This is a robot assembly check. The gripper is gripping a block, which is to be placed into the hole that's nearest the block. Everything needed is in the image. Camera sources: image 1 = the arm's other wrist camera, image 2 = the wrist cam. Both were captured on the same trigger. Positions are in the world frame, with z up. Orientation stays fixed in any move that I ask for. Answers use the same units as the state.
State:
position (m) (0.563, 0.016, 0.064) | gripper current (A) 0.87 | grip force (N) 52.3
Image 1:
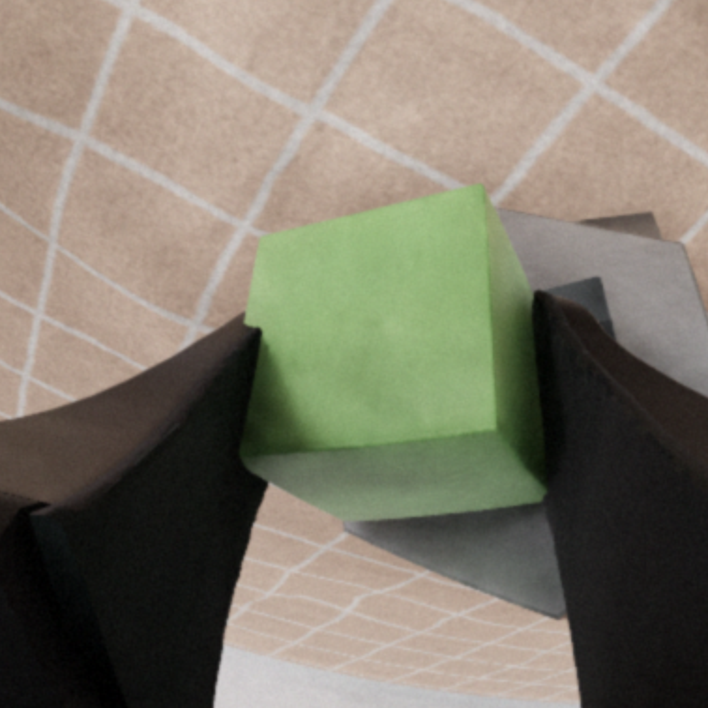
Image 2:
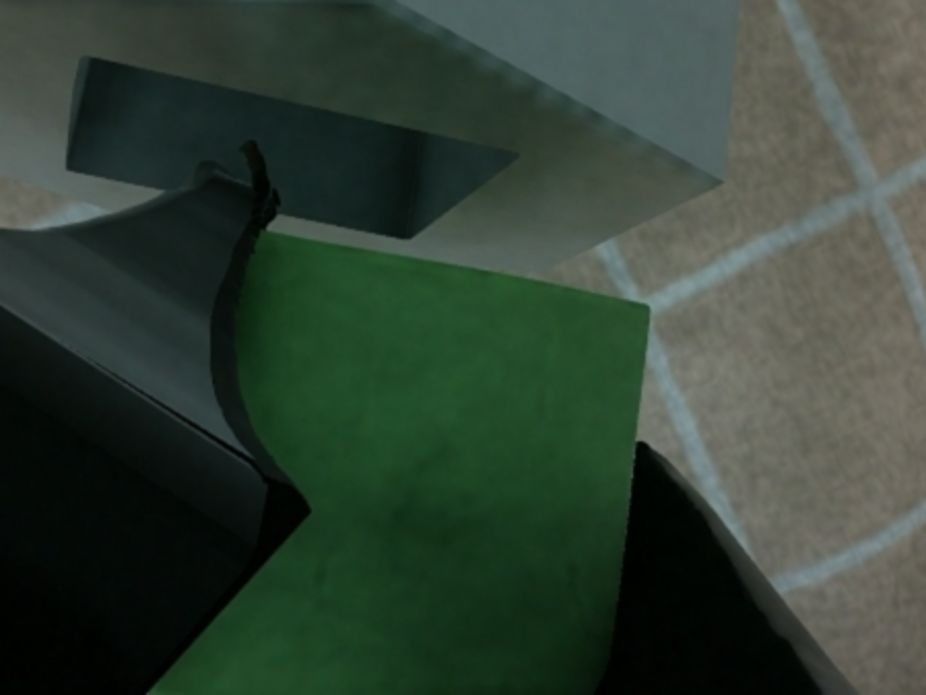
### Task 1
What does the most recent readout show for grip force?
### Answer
52.3 N

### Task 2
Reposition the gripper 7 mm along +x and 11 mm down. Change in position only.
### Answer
(0.007, 0.000, -0.011)
